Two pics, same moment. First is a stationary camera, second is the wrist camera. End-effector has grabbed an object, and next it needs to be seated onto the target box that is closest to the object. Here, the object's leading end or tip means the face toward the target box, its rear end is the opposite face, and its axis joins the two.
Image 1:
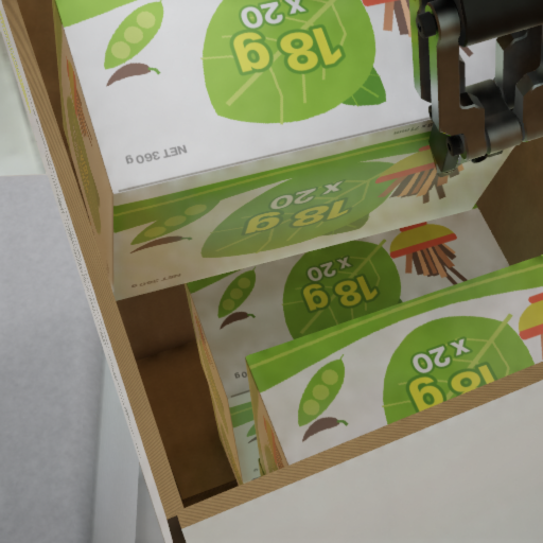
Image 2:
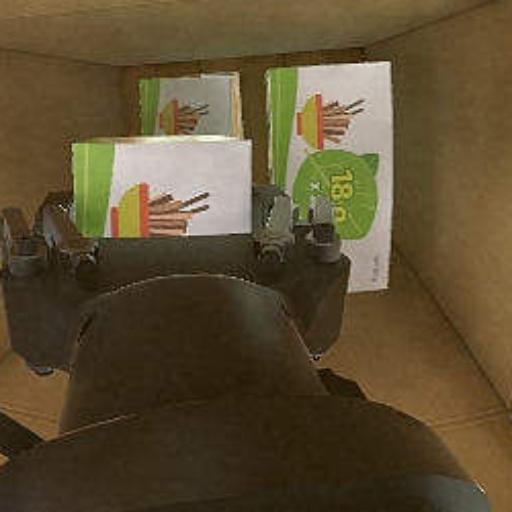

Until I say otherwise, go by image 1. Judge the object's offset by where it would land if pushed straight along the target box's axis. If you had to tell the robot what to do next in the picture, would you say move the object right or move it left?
I'd say move it right.
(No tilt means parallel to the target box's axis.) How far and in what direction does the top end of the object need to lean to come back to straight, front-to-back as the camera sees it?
12° away from the camera
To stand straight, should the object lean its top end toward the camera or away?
away
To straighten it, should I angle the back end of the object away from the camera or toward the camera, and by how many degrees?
Away from the camera, 12 degrees
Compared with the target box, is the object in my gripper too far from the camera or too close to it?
It's too close to the camera.
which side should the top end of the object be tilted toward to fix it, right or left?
left
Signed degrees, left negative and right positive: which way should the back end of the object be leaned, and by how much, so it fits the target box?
-10°
